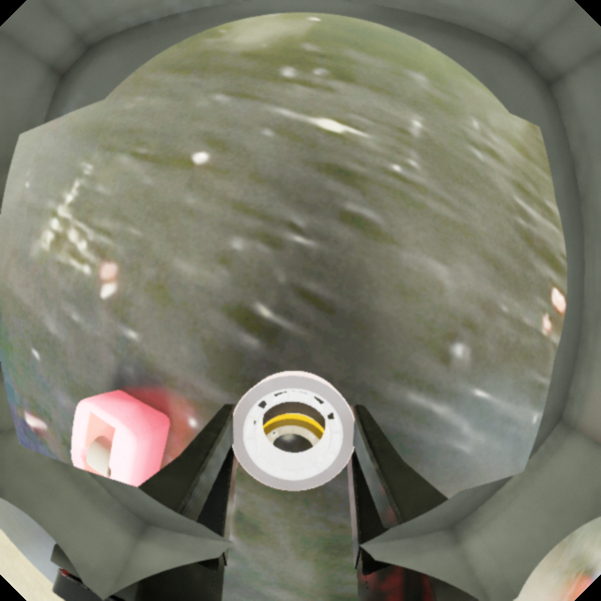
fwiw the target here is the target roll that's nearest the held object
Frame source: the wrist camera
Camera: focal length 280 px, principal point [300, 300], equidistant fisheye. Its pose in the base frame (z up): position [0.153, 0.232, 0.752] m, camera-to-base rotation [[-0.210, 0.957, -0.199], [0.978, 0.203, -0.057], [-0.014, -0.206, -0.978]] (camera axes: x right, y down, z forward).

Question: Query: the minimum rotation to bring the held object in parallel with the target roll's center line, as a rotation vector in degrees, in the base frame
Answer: [1, -2, 0]
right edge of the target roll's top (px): [331, 460]
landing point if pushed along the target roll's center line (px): [296, 409]
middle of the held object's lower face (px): [294, 424]
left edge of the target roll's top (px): [251, 449]
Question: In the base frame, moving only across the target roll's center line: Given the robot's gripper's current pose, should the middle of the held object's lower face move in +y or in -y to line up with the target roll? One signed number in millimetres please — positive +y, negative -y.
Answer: 2.8
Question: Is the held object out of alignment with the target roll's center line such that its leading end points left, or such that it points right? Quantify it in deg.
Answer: 1.0° left
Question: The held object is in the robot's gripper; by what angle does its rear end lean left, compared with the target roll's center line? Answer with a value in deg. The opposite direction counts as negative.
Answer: -1.0
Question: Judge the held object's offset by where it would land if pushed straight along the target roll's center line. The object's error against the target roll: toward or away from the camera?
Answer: Toward
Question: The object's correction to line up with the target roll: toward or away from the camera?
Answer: Away
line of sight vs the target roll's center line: 20.0°
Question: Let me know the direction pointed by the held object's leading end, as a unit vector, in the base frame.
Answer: [-0.03, -0.02, -1.00]
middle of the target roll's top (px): [291, 455]
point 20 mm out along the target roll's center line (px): [289, 469]
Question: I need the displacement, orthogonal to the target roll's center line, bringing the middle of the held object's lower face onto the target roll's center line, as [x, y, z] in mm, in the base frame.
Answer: [25.5, 2.8, 0.0]
